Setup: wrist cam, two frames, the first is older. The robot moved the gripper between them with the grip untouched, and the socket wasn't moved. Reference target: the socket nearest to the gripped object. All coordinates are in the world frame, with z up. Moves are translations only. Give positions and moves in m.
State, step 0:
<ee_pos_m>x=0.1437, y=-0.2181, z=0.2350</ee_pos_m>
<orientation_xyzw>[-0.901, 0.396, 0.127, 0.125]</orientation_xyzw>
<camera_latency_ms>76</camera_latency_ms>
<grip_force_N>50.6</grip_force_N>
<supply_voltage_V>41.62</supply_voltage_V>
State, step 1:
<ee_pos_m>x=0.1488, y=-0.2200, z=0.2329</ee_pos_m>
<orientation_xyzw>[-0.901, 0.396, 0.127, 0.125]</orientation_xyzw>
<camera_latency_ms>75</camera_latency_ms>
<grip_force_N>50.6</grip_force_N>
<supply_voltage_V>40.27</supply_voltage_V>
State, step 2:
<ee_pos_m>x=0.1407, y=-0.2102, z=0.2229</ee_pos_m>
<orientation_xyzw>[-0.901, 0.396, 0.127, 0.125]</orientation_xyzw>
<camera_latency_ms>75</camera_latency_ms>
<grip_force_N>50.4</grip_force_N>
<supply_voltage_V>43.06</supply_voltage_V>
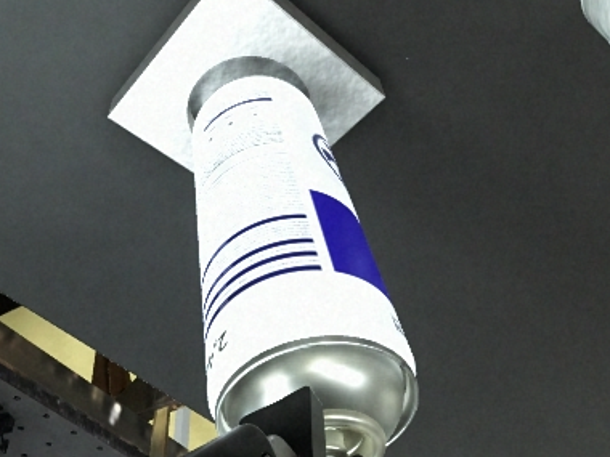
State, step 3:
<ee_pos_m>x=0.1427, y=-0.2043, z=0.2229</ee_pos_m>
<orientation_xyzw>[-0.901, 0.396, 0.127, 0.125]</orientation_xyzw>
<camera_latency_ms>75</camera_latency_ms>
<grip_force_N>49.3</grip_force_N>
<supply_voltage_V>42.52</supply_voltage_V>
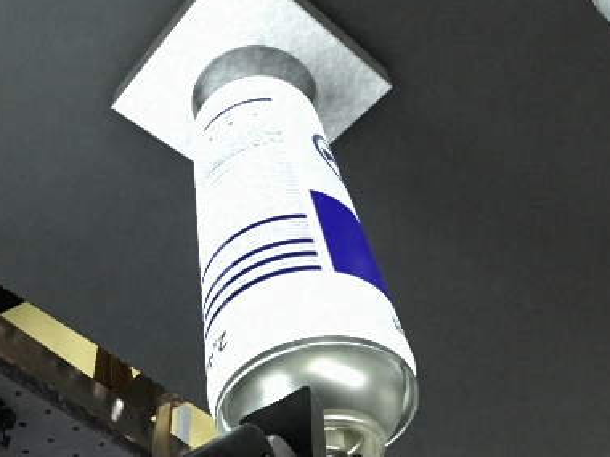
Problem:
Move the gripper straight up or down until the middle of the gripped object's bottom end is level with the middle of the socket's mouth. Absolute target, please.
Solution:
x=0.1427, y=-0.2043, z=0.1978

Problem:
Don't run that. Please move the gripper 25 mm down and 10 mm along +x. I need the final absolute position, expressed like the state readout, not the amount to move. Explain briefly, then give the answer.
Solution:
Now at x=0.1427, y=-0.2043, z=0.2229
Move by x=0.0100, y=0.0000, z=-0.0250
x: 0.1427 + 0.0100 = 0.1527
y: -0.2043 + 0.0000 = -0.2043
z: 0.2229 - 0.0250 = 0.1979
Answer: x=0.1527, y=-0.2043, z=0.1979

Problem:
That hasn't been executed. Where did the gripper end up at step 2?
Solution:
x=0.1407, y=-0.2102, z=0.2229
